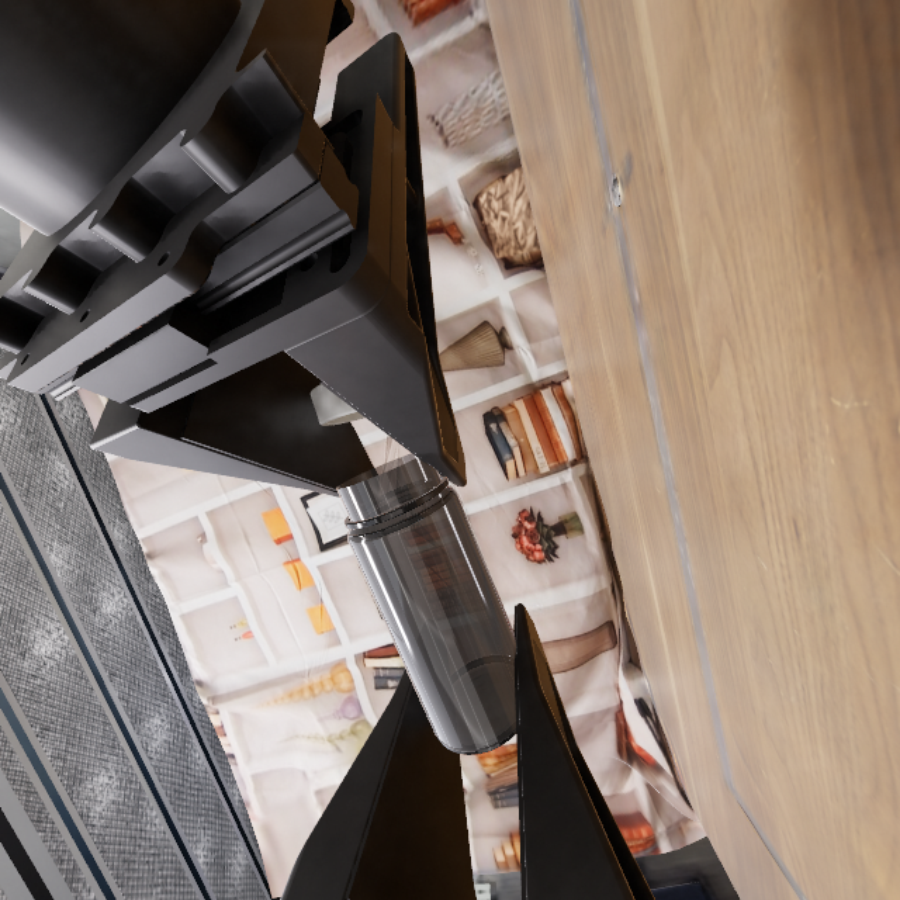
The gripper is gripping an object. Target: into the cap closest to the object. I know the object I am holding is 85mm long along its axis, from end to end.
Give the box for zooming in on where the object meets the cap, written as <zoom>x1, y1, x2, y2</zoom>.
<zoom>20, 290, 560, 830</zoom>
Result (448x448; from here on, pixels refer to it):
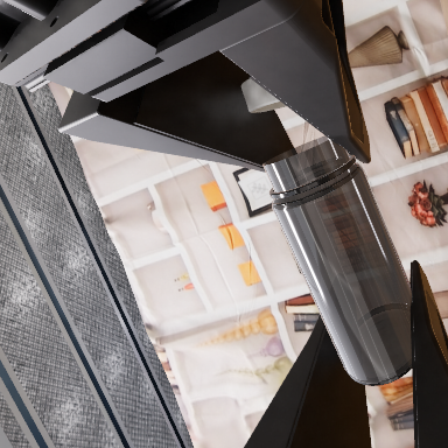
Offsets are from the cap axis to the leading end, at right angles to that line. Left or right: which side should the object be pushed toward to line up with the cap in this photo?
right
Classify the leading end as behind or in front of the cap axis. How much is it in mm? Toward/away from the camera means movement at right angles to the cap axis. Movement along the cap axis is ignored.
Can't tell exactly from this view: somewhere between 14.0 mm in front and 9.0 mm behind. A closer look or another angle would help.
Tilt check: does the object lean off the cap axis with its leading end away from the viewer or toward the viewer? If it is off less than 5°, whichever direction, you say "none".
none
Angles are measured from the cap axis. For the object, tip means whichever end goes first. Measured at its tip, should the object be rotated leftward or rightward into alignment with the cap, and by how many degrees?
Rightward, 6°
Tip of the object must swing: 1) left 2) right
2
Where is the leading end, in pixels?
(301, 147)
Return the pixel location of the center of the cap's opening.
(294, 101)
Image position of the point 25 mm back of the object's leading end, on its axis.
(327, 208)
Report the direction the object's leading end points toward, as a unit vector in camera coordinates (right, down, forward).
[-0.37, -0.92, -0.11]
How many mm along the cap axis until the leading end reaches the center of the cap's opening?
18.2 mm
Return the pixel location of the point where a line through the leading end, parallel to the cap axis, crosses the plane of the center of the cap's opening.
(287, 100)
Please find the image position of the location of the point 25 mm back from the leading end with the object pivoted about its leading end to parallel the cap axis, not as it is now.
(321, 210)
